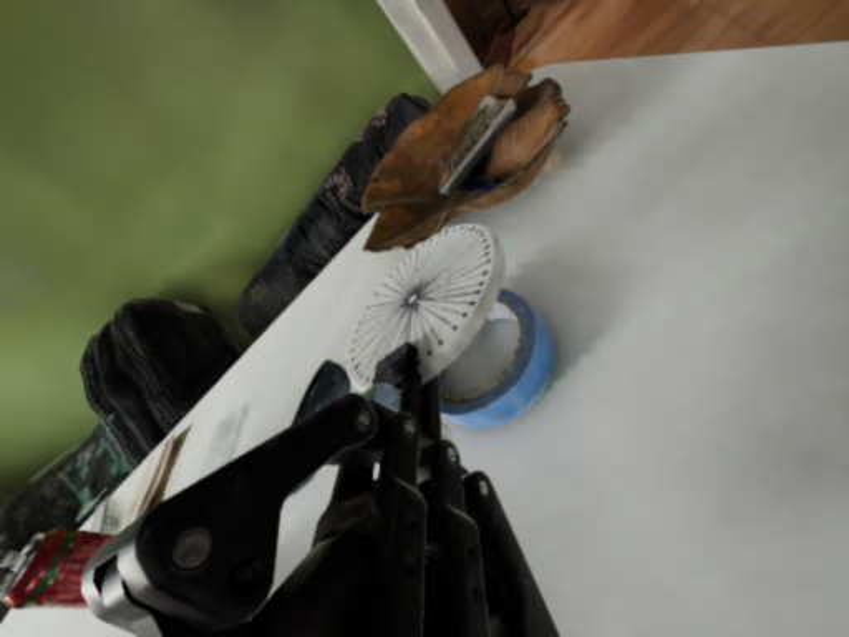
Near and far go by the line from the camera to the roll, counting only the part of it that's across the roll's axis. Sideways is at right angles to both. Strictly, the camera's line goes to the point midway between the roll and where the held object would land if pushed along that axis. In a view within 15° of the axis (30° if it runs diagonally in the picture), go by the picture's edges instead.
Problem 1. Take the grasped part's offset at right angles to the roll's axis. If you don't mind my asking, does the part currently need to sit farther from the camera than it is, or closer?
farther

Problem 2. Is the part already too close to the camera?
Yes

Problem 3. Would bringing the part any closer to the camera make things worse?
Yes

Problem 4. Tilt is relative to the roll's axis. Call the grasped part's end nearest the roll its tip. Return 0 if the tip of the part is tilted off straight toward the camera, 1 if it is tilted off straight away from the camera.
0

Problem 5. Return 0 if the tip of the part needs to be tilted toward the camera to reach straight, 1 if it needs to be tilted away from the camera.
1

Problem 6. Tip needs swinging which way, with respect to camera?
Away from the camera.
